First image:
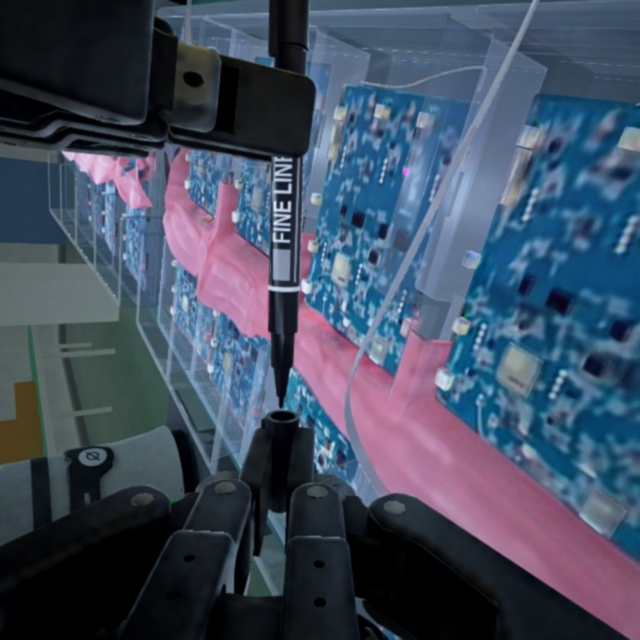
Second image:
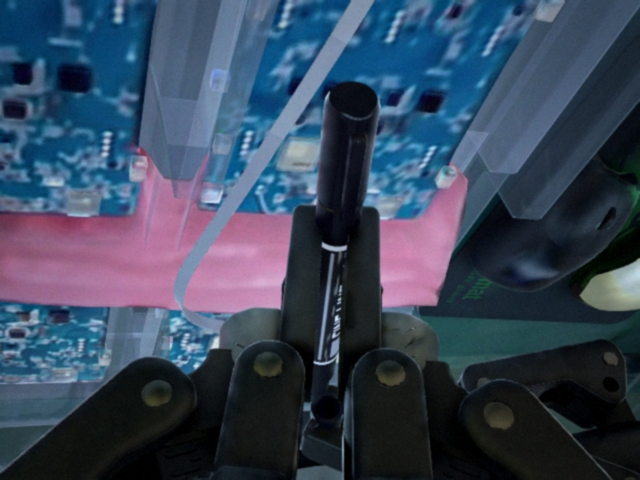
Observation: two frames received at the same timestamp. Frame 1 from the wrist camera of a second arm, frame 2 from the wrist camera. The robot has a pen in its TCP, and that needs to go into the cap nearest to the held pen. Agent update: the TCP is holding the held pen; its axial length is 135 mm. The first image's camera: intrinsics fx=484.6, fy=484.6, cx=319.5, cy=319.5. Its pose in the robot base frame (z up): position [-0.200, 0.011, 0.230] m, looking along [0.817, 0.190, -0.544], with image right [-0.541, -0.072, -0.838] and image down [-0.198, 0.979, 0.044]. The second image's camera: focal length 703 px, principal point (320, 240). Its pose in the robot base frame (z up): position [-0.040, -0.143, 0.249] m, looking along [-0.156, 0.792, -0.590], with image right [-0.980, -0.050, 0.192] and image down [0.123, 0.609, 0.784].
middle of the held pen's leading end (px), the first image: (280, 408)
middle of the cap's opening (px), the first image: (283, 416)
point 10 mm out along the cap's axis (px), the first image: (283, 386)
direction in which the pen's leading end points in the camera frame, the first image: [-0.04, 0.98, 0.21]
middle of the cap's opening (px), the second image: (327, 407)
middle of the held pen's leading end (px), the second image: (314, 404)
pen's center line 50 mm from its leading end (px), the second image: (323, 331)
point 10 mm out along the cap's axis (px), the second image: (329, 395)
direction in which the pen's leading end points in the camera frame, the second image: [-0.06, 0.58, 0.81]
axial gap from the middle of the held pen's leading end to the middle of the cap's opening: 0.8 mm
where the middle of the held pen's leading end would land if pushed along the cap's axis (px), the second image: (313, 405)
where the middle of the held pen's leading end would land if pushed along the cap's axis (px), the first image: (280, 410)

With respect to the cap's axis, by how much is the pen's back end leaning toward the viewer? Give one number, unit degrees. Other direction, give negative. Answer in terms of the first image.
0.1

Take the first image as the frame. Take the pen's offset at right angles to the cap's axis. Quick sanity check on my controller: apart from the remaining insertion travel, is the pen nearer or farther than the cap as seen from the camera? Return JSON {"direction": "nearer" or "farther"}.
{"direction": "farther"}

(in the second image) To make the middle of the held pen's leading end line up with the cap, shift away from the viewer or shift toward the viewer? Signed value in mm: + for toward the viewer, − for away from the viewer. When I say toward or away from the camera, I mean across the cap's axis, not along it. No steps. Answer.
0.0
